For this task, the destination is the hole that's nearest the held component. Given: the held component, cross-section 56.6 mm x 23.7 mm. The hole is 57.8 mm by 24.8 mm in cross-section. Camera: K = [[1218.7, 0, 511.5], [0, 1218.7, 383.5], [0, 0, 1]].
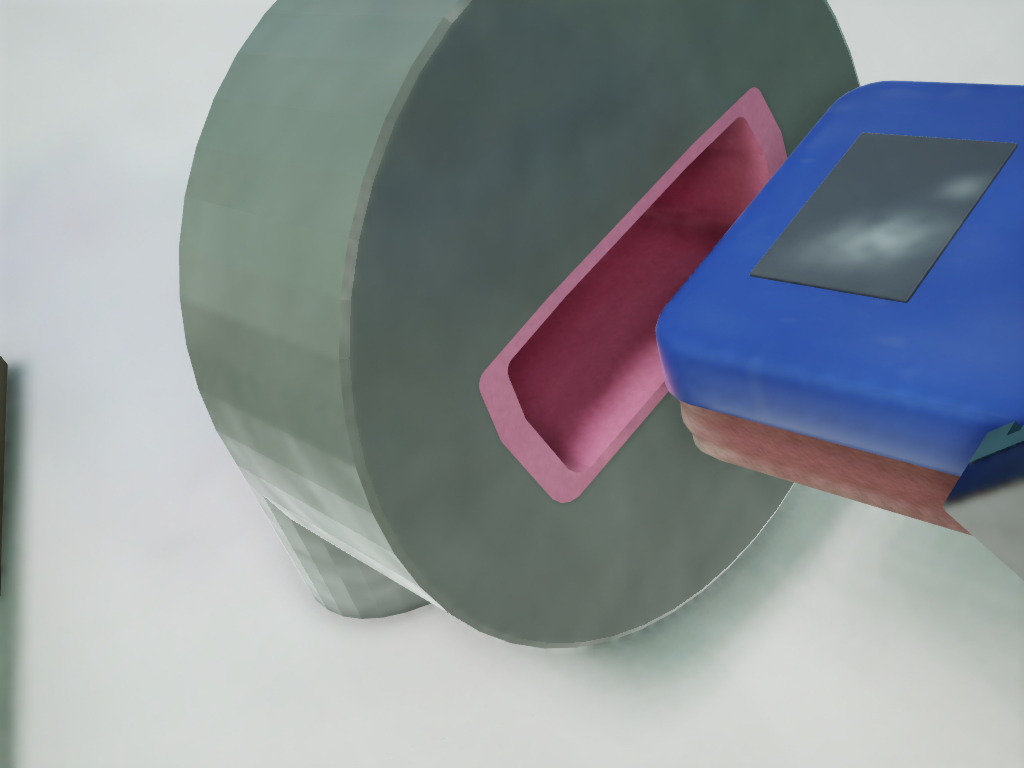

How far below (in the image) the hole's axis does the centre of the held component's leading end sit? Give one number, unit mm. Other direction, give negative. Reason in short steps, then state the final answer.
Leading end at (764, 262), hole at (659, 294)
Gap along the axis ≈ 16.7 mm
Pushed straight in, it lands at (671, 243)
Its miss has a component of 52.1 px up in the image
Scale that way ≈ 6.94 px/mm
Offset = 52.1 / 6.94 = 7.5 mm
Answer: -7.5
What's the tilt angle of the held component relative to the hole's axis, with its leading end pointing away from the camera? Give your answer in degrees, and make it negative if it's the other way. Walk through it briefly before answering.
Leading end at (764, 262)
30 mm back along its center line: (978, 296)
If it were straight, that would be at (969, 302)
The difference has a component of 8.0 px farther from the camera
At about 4.12 px/mm, that's 8.0 / 4.12 = 1.9 mm
Its back end leans asin(1.9 / 30) = 4° that way, so its leading end points closer to the camera
Answer: -4
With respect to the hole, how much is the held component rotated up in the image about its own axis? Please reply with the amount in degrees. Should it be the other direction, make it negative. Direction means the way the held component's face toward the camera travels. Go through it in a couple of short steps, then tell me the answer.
Across its leading end, its midline runs from (662, 390) to (854, 148)
Matched to the hole, that would run from (663, 393) to (853, 145)
So it's rolled about 1° up in the image
Answer: 1
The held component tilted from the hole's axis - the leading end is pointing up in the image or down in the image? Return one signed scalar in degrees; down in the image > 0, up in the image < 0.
2
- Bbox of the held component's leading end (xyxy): [648, 105, 864, 432]
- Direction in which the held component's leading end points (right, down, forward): [-0.70, -0.20, 0.68]
